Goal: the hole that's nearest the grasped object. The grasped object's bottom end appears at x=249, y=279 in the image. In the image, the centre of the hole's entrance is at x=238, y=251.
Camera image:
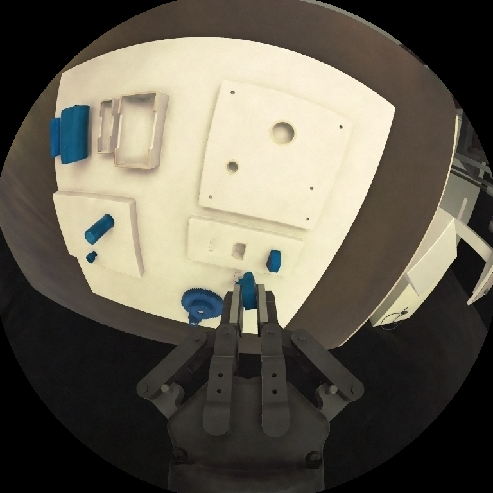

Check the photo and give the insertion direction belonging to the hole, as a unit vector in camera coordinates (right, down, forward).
[0.01, -0.57, 0.82]
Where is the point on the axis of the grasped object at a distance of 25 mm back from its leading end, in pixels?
x=249, y=300
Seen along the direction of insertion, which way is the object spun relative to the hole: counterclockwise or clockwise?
It's spun counterclockwise.
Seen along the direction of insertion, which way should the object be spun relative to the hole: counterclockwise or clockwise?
It should be spun clockwise.
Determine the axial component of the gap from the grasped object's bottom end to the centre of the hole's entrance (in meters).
0.0340 m
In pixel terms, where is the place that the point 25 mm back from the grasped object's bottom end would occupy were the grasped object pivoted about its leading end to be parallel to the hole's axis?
x=249, y=301
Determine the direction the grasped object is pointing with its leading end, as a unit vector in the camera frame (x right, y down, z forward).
[0.03, -0.55, 0.84]
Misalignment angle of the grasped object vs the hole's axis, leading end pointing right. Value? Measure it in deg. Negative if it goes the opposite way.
1
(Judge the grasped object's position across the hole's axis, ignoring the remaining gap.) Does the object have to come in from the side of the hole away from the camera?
Yes
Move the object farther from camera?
No
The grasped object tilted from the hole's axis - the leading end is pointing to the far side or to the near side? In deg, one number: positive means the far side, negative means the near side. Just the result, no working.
1
